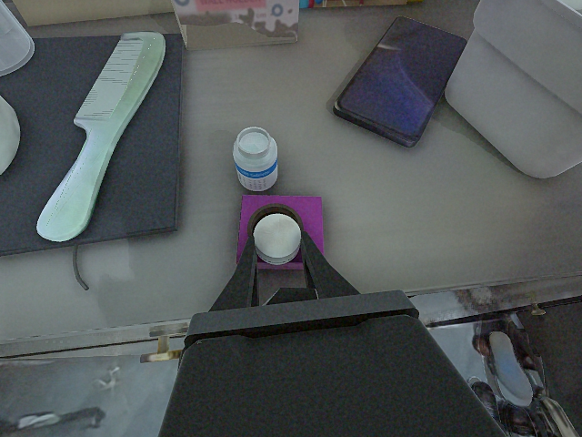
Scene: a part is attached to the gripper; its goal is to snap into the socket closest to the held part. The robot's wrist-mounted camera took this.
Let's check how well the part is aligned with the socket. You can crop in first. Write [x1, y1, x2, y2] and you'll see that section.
[210, 180, 350, 320]
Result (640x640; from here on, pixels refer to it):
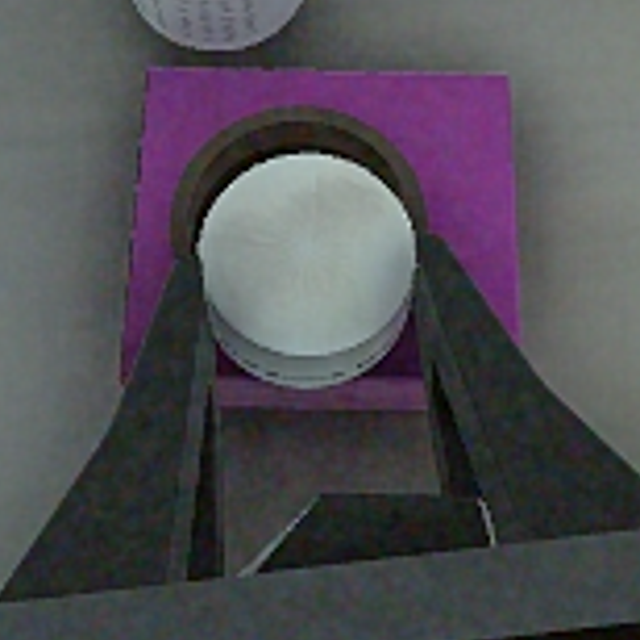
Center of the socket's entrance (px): (298, 219)
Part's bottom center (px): (306, 284)
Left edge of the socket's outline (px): (187, 224)
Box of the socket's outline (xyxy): [187, 120, 408, 326]
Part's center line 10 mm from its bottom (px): (307, 256)
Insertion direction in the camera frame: [-0.03, 0.42, 0.91]
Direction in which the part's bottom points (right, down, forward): [-0.06, 0.42, 0.91]
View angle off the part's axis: 19.8°
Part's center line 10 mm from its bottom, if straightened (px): (305, 256)
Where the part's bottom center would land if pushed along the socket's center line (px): (307, 297)
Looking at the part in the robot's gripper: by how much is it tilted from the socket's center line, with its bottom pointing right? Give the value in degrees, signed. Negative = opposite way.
-1.4
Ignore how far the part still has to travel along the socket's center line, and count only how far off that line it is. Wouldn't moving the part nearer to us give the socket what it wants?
No
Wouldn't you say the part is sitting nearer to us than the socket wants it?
Yes
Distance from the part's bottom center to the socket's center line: 11 mm
